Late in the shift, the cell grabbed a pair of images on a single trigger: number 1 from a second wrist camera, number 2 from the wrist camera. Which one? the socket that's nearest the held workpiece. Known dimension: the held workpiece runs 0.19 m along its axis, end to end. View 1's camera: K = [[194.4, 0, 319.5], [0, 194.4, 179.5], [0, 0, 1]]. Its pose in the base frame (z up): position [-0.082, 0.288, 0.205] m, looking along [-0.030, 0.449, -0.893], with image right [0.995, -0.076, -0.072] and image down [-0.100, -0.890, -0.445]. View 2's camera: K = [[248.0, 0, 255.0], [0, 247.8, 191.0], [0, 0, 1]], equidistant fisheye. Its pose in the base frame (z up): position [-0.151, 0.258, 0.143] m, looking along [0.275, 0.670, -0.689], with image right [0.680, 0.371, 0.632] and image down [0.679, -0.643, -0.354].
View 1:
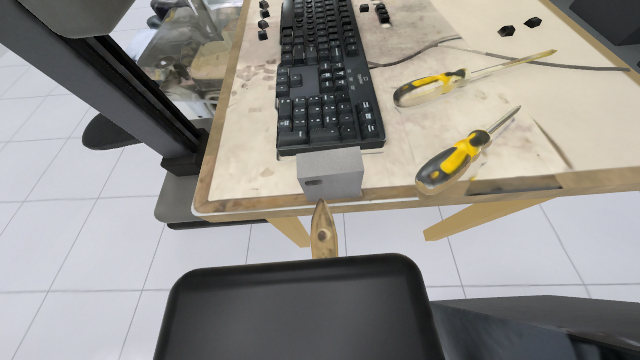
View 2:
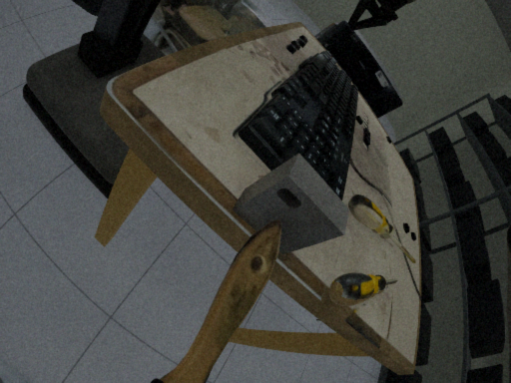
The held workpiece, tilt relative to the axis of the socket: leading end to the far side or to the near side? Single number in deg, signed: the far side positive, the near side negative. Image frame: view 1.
-4
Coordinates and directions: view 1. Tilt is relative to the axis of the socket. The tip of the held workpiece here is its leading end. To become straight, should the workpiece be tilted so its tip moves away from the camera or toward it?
It should be tilted so its tip moves away from the camera.
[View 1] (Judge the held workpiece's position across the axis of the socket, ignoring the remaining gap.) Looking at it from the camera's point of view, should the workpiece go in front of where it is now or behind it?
front
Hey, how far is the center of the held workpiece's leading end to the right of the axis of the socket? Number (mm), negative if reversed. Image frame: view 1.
5.1
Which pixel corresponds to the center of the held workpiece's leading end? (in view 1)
x=321, y=198
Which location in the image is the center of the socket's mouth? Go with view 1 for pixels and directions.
x=314, y=182
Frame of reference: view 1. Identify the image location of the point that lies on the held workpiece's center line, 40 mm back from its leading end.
x=324, y=244
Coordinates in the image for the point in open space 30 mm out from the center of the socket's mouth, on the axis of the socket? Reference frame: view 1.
x=316, y=215
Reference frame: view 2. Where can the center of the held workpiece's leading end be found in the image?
x=277, y=221
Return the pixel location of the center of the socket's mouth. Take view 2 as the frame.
x=289, y=198
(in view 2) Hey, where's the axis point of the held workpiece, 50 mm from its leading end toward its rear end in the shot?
x=240, y=291
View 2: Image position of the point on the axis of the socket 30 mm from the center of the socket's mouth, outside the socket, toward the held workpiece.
x=273, y=235
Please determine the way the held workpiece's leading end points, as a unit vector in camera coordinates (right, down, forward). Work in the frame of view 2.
[0.42, -0.66, 0.62]
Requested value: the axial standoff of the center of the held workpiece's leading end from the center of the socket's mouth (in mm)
11.7 mm
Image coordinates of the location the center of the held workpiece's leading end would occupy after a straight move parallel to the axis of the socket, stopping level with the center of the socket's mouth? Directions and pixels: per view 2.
x=283, y=208
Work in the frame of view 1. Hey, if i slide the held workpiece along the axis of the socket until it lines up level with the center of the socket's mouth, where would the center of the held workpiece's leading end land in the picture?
x=320, y=186
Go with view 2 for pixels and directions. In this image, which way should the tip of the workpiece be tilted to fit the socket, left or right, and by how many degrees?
Left, 3 degrees
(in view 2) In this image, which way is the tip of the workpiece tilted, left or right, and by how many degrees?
Right, 3 degrees
